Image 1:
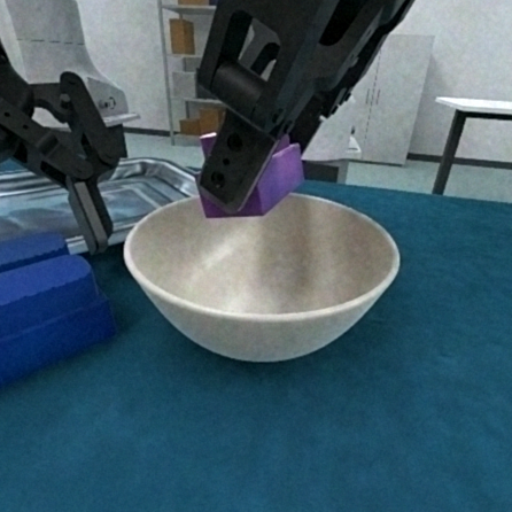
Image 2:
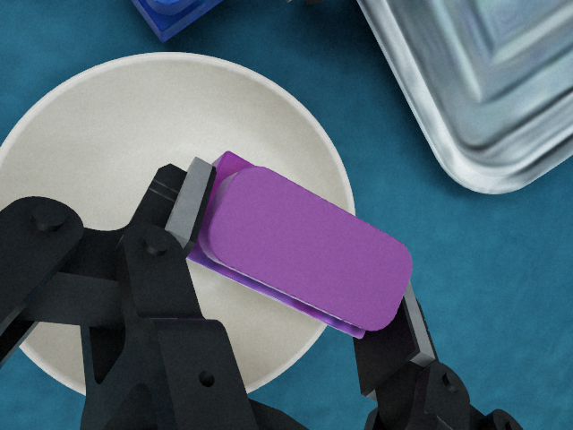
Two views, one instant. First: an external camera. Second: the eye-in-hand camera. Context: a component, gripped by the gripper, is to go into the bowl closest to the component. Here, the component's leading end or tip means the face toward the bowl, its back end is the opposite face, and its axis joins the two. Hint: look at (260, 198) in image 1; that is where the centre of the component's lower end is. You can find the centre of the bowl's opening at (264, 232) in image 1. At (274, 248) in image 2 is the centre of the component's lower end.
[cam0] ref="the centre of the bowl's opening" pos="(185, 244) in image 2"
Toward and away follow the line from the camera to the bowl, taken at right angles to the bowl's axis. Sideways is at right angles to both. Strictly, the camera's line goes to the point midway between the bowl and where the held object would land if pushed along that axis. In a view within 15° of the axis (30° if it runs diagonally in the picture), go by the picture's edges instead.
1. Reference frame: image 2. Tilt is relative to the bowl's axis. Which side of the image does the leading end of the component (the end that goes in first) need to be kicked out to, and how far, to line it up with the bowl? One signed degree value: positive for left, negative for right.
-12°
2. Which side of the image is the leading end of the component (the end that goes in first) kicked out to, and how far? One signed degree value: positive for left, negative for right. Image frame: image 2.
12°
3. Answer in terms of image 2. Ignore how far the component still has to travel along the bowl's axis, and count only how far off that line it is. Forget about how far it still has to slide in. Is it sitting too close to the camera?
No
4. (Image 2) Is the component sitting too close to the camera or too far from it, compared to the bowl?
Too far
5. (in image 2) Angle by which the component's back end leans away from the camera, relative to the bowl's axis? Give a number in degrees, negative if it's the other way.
-8
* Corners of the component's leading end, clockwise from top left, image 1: (205, 219), (258, 185), (305, 181), (264, 216)
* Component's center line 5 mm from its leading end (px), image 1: (259, 188)
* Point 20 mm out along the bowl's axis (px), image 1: (266, 190)
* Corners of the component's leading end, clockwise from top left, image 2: (212, 161), (365, 246), (331, 327), (166, 249)
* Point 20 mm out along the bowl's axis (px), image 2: (186, 261)
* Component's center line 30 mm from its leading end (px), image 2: (312, 251)
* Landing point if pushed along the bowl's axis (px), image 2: (270, 243)
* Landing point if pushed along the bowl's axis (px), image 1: (260, 208)
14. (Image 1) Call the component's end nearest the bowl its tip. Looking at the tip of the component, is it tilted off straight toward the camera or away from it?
Toward
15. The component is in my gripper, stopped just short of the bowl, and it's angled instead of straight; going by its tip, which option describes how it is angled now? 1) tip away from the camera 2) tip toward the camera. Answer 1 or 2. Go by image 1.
2
